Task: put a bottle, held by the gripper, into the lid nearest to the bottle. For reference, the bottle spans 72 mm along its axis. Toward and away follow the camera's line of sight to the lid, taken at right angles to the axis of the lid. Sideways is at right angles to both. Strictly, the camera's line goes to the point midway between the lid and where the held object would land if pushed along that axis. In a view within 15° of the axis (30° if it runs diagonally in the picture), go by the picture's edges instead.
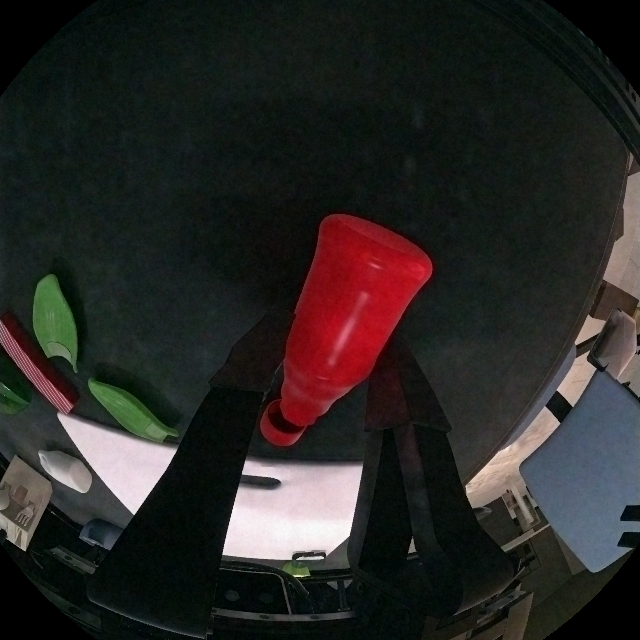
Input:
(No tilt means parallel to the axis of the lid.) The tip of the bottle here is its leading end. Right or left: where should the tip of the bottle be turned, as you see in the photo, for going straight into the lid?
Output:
left
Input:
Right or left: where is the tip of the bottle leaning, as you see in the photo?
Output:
right
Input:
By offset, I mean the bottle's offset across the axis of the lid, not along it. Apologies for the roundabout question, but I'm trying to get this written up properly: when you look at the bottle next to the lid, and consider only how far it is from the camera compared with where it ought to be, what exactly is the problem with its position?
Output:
It's too close to the camera
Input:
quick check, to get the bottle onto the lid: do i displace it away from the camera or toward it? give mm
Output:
away from the camera, 7 mm
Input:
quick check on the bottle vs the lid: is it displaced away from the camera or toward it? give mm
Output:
toward the camera, 7 mm
